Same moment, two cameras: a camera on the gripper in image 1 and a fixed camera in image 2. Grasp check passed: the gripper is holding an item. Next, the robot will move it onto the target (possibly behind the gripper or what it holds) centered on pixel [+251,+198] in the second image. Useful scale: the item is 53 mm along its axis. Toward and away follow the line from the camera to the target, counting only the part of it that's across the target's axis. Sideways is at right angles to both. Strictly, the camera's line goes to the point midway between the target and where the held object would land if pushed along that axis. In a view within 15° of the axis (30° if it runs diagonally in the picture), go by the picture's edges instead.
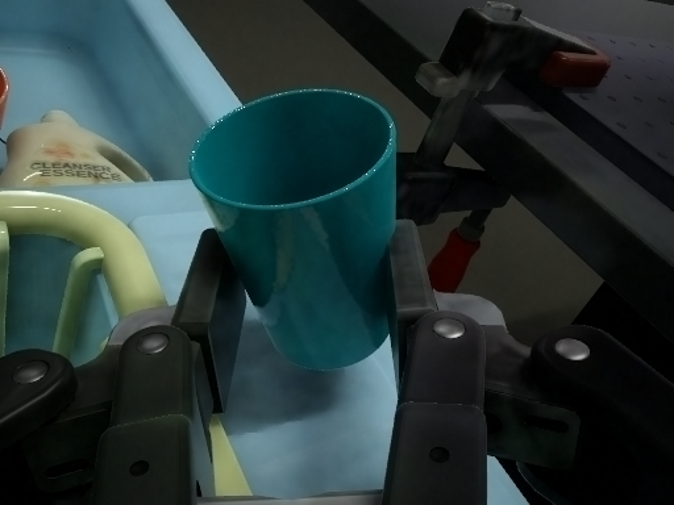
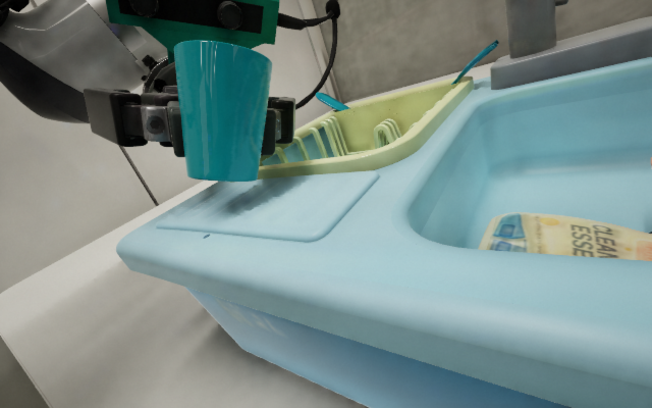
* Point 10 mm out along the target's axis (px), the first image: (295, 329)
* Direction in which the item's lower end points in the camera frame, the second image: [-0.07, 0.99, 0.14]
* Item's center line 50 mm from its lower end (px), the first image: (293, 155)
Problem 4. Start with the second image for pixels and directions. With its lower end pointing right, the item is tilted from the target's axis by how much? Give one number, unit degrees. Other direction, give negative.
-26
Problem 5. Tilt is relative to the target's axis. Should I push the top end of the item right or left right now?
Left
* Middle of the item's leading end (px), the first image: (331, 321)
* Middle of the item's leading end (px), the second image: (223, 178)
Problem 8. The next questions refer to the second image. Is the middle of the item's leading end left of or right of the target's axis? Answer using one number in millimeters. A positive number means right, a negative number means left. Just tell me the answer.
-8
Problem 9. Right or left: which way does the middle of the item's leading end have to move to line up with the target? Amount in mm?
Right, 8 mm
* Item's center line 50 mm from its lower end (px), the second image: (225, 65)
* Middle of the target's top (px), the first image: (284, 355)
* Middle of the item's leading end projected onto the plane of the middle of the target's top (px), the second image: (236, 205)
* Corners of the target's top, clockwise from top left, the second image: (149, 224), (222, 182), (384, 165), (314, 234)
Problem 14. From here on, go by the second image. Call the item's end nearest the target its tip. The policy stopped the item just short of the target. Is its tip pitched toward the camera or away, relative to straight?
Its tip is pitched toward the camera.
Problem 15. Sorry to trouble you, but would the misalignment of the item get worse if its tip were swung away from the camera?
No
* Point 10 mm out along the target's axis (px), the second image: (242, 180)
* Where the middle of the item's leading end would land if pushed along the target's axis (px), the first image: (314, 359)
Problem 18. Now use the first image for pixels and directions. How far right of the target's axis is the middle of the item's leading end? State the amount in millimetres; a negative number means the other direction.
7
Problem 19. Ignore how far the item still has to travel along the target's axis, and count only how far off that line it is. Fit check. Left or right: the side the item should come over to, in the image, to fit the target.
Left
